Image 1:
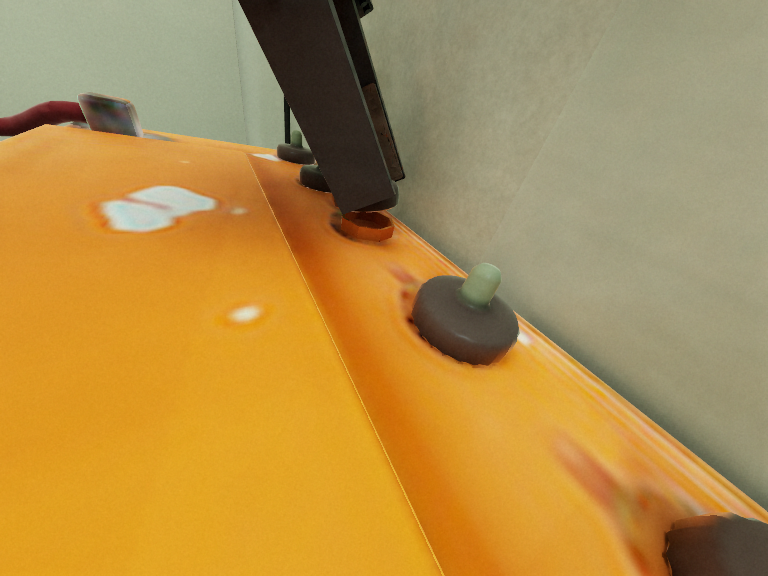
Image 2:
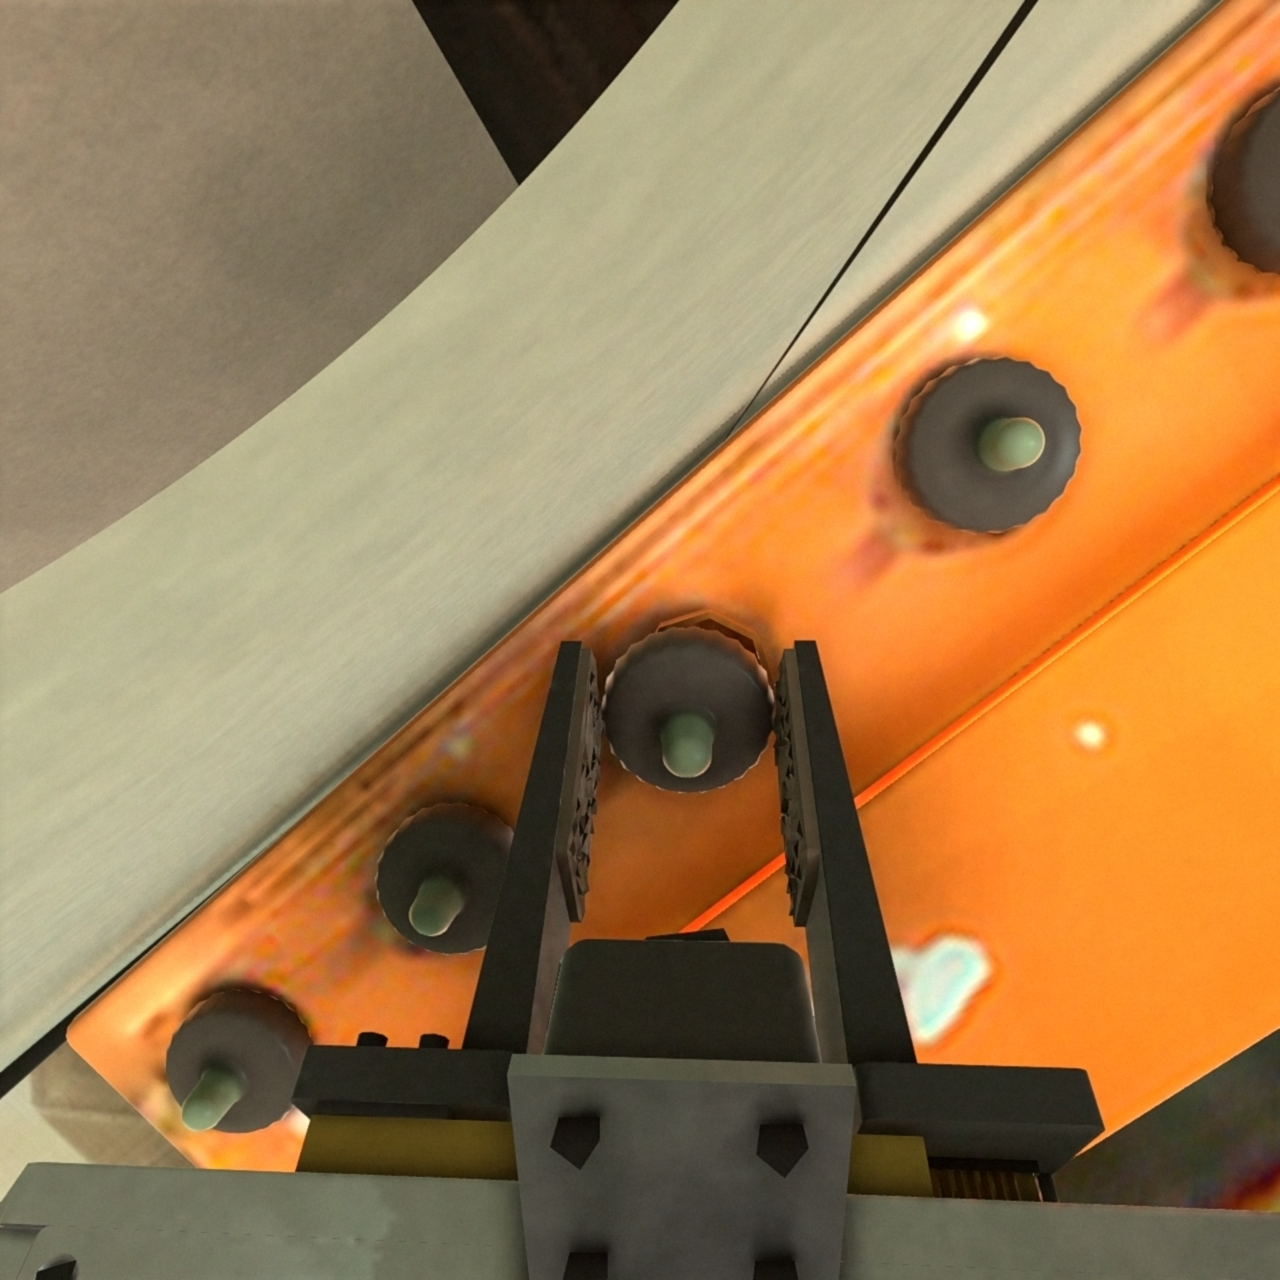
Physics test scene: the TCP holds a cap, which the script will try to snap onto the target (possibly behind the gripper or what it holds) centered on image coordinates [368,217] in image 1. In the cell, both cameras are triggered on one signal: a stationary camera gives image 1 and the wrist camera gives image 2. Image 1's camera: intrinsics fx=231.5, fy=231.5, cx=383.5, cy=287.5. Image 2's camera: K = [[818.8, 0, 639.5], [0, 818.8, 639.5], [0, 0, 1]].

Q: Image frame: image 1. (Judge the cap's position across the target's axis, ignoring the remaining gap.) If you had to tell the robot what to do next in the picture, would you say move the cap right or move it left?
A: I'd say move it right.

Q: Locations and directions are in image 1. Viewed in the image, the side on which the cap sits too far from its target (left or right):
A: Left

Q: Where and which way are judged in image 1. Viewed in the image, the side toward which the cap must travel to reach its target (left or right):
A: Right

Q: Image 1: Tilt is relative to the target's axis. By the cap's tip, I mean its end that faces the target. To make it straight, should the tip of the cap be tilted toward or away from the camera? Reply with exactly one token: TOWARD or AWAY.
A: AWAY

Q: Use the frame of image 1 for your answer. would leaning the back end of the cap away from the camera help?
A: no

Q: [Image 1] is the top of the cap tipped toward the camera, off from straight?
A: no

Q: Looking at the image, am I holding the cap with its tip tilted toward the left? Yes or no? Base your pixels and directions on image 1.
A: No

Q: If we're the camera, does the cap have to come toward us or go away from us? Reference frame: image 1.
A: toward us
